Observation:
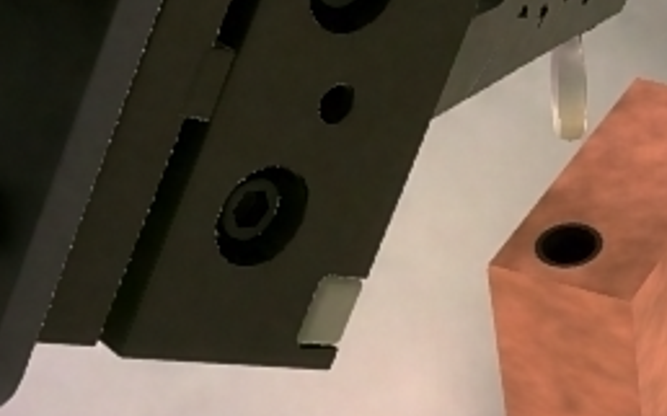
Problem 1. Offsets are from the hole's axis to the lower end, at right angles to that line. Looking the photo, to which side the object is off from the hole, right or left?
Right

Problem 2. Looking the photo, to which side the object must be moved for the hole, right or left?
Left

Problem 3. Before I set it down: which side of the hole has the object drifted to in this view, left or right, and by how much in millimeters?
Right, 1.4 millimeters

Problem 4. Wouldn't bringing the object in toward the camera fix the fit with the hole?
Yes

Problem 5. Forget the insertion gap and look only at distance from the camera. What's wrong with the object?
Too far from the camera.

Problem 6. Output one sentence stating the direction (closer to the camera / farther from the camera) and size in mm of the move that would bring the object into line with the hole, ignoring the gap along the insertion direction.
Move it 6.6 mm closer to the camera.

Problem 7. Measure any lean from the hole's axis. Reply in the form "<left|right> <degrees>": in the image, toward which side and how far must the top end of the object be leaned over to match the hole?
left 4
